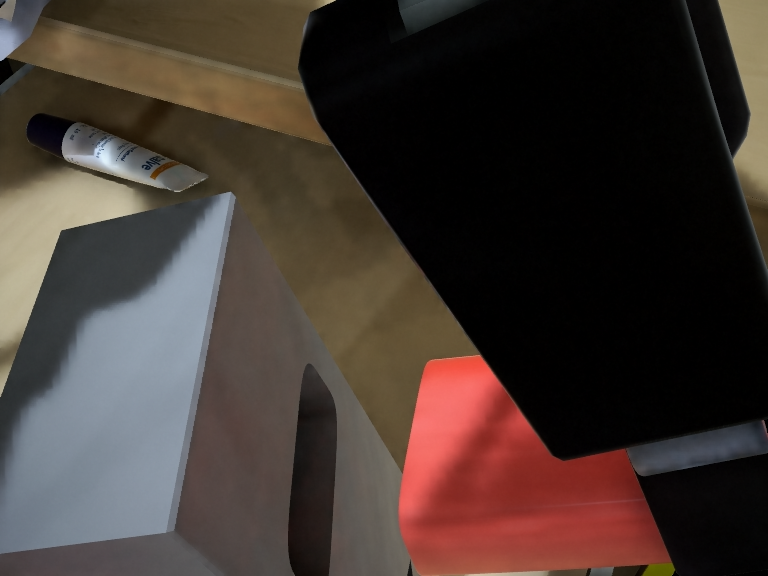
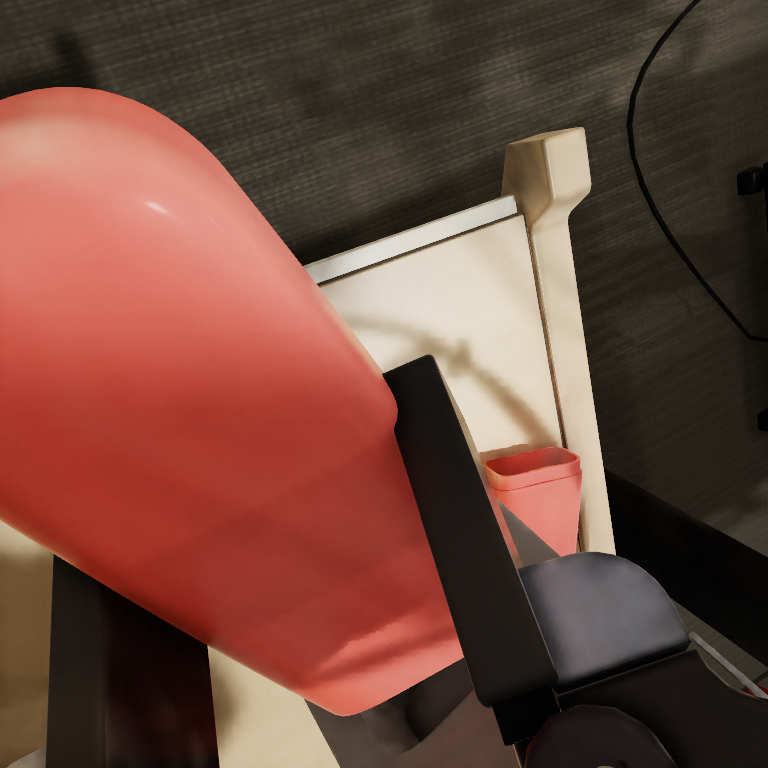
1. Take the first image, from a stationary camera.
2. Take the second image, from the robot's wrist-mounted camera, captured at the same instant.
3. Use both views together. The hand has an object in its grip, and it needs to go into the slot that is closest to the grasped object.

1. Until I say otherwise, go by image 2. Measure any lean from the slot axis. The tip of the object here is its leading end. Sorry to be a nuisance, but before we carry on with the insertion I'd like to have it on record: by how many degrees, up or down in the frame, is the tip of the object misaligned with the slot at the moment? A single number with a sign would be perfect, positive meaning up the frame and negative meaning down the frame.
-2°

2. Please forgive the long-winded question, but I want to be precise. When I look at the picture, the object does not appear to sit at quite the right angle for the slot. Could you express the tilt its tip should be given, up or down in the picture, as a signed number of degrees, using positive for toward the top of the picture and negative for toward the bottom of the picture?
+2°

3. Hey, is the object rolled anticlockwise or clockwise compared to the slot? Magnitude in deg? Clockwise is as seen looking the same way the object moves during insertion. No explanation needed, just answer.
14° clockwise

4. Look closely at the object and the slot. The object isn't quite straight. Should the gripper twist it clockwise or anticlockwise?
anticlockwise

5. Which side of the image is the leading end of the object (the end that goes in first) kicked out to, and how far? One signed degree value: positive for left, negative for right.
4°

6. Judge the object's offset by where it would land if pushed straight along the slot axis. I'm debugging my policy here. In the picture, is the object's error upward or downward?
Downward
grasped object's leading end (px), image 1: [424, 459]
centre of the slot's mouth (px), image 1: [315, 474]
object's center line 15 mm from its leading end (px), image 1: [501, 453]
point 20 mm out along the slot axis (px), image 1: [409, 461]
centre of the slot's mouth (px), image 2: [442, 649]
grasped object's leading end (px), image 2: [417, 626]
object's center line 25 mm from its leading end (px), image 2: [365, 578]
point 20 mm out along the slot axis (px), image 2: [405, 625]
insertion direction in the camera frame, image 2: [0.44, 0.56, 0.71]
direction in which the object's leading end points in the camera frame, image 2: [0.38, 0.60, 0.70]
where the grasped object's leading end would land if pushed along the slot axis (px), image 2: [460, 655]
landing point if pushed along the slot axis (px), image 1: [307, 476]

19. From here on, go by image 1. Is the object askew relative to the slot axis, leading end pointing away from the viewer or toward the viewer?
away

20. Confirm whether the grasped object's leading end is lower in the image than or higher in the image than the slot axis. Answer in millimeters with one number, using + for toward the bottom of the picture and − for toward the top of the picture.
0.0
